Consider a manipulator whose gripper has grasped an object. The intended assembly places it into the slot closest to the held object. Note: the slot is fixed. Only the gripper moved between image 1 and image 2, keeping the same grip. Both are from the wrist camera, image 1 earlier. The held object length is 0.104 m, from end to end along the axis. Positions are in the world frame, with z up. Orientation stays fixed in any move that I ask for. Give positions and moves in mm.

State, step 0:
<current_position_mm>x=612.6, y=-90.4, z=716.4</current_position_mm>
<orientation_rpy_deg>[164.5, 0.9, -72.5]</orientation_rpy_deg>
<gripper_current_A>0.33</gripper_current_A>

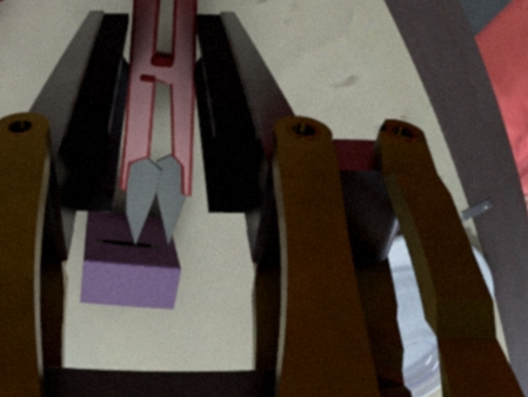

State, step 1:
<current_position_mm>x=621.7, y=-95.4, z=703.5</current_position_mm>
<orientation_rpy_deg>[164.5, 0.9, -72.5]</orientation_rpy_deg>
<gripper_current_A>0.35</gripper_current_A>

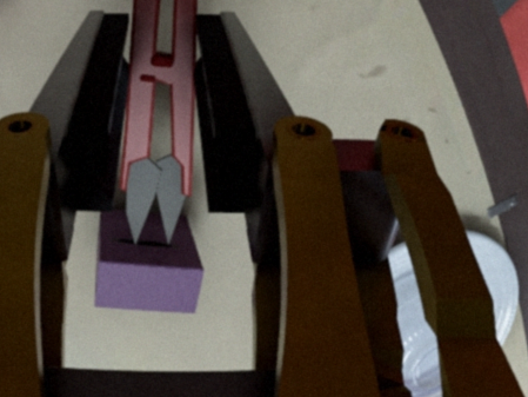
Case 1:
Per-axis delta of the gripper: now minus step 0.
x=9.1, y=-5.0, z=-12.9
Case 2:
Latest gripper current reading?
0.35 A
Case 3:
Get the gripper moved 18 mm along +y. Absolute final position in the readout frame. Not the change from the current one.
x=621.7, y=-77.4, z=703.5
